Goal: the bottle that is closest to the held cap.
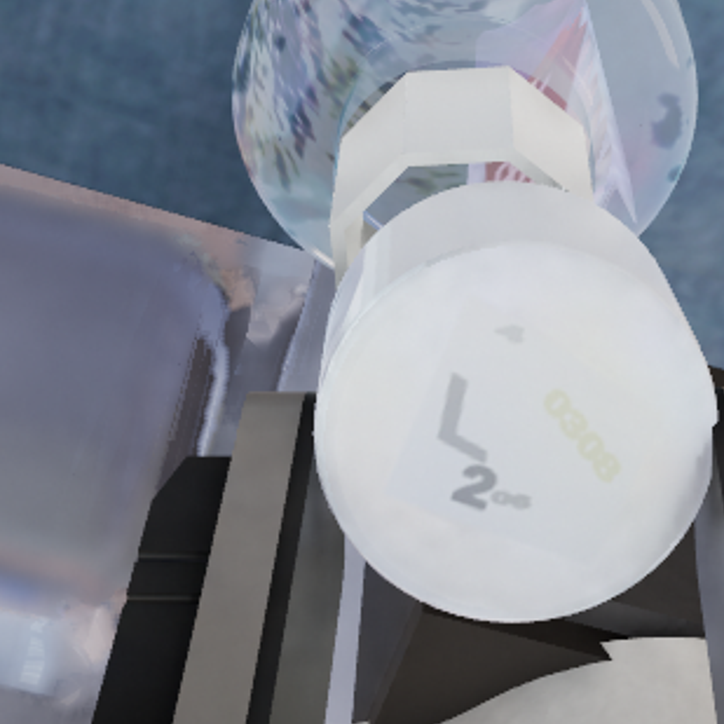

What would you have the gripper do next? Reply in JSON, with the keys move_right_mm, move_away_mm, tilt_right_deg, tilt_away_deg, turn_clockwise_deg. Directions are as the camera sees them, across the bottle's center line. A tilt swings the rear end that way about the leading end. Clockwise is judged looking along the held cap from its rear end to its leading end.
{"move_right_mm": -3.2, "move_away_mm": -3.6, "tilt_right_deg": -3, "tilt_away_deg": 15, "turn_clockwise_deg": 0}

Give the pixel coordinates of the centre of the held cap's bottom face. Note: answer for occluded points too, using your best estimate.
(501, 346)

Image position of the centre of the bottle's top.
(467, 266)

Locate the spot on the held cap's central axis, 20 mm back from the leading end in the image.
(516, 435)

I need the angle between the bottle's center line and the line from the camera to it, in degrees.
34°

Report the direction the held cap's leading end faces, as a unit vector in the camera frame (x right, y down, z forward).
[-0.02, -0.19, 0.98]

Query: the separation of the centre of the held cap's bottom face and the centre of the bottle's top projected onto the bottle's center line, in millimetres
8.2 mm

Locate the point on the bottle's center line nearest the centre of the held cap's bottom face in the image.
(467, 315)

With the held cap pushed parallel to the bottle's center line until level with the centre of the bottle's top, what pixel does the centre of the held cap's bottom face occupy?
(500, 296)
